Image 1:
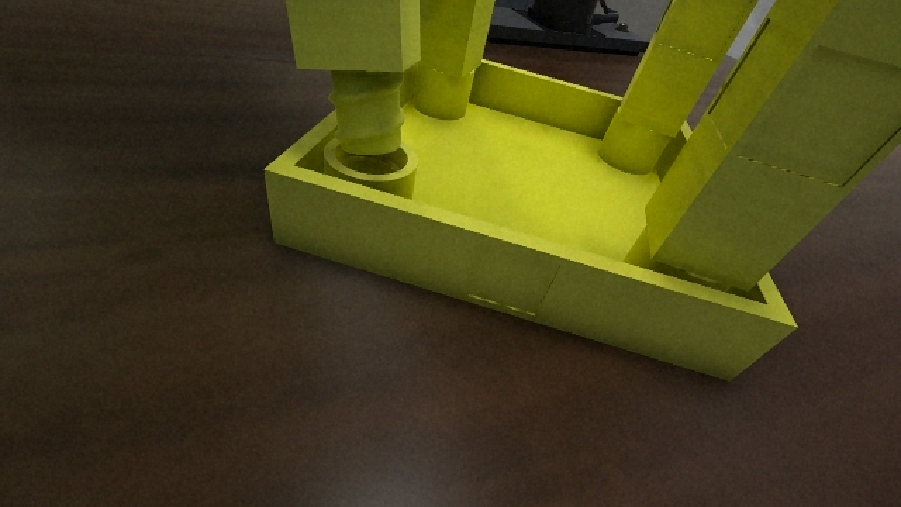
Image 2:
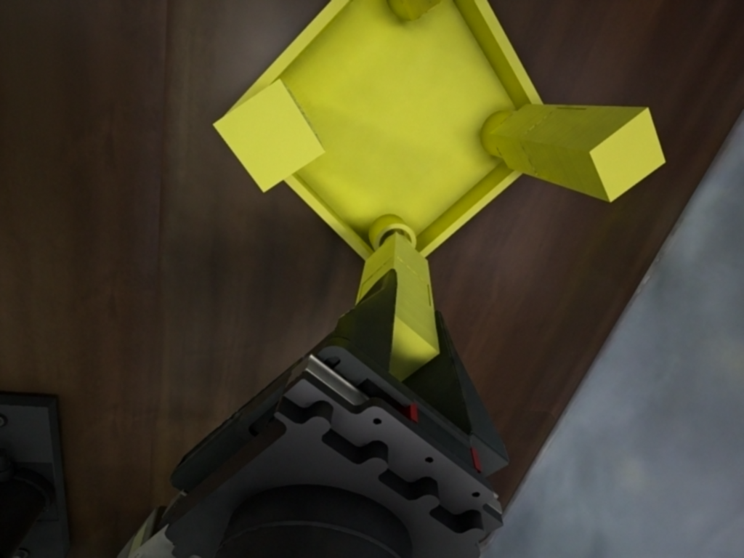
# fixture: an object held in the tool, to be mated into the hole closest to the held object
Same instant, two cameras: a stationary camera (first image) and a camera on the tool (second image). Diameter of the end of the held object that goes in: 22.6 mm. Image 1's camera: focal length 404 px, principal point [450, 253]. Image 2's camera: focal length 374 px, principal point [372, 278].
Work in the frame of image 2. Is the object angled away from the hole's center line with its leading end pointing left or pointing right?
Right
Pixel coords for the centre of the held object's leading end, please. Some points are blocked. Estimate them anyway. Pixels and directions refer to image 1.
[371, 145]
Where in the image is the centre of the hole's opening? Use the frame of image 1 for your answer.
[372, 154]
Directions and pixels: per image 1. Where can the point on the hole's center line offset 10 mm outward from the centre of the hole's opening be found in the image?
[373, 127]
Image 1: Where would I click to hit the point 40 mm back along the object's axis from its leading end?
[359, 7]
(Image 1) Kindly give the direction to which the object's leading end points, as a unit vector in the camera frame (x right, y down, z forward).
[-0.02, 0.85, 0.52]
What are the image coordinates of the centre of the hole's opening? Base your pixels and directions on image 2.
[395, 244]
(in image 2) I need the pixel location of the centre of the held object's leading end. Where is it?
[396, 246]
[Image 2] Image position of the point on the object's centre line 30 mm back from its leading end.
[395, 263]
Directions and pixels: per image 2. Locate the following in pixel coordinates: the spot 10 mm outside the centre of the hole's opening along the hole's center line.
[398, 249]
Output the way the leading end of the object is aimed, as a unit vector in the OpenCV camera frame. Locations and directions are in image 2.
[0.08, -0.45, 0.89]
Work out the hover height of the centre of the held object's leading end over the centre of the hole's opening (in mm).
3.7 mm
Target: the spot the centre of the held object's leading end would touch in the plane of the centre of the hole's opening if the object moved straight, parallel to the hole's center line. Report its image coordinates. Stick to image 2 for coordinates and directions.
[395, 245]
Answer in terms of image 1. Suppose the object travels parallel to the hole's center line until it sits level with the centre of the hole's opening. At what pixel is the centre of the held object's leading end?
[370, 155]
